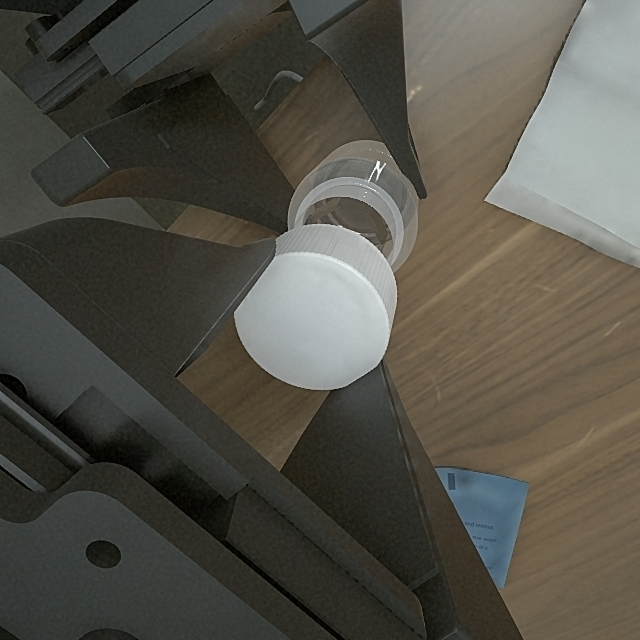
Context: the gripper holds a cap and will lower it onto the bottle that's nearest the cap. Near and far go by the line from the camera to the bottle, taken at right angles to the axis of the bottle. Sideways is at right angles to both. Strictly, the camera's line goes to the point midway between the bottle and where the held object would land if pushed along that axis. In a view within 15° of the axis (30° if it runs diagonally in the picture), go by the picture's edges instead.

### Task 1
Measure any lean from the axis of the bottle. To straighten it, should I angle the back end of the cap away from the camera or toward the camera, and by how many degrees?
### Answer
Toward the camera, 5 degrees
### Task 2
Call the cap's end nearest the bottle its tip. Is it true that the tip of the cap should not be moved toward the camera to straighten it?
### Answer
Yes
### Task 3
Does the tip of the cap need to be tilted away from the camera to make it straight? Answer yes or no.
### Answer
yes
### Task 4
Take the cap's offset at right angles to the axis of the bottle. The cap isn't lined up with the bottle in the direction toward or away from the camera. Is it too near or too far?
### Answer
Too far
